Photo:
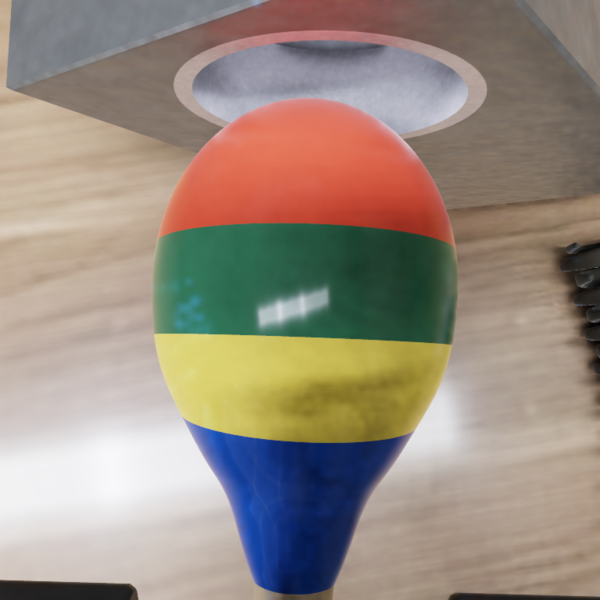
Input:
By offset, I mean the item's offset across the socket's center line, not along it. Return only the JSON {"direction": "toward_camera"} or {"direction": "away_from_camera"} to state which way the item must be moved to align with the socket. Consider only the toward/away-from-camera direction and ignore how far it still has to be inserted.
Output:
{"direction": "away_from_camera"}
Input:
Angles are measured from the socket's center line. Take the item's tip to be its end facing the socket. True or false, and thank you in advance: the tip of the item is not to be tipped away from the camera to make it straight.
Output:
False
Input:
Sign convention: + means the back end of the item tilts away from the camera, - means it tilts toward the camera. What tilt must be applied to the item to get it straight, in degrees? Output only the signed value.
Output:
-3
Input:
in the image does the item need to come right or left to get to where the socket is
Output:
right
